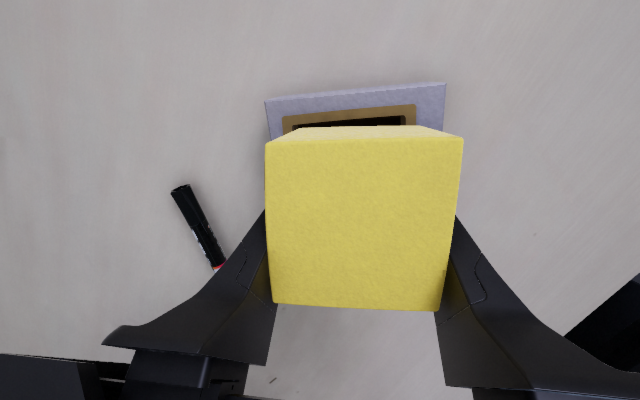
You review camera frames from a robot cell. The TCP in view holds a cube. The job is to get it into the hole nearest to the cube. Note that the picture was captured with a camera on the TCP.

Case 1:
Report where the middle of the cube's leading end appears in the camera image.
[356, 185]
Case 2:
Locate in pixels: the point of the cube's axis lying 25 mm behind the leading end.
[356, 201]
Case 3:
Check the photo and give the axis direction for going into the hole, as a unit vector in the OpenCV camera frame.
[0.11, -0.41, 0.91]
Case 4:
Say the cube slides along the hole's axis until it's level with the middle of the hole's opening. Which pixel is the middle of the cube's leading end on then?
[356, 175]
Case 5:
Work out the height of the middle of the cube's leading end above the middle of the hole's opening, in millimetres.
16.7
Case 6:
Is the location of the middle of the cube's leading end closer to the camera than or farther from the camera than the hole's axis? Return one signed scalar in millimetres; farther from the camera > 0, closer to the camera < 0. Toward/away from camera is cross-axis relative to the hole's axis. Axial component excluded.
+0.7
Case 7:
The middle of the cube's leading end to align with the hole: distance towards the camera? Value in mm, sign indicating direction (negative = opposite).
+0.7
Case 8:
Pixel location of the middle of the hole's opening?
[349, 174]
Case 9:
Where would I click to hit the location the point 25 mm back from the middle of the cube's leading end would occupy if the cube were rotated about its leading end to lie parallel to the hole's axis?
[357, 205]
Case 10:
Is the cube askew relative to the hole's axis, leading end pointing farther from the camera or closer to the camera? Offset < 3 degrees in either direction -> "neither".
farther
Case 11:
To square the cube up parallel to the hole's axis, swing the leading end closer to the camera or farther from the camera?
closer
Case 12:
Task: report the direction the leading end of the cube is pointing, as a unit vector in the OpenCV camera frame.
[0.13, -0.33, 0.94]
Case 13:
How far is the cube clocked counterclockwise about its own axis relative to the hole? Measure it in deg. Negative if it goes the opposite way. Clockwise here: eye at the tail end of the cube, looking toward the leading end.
-3
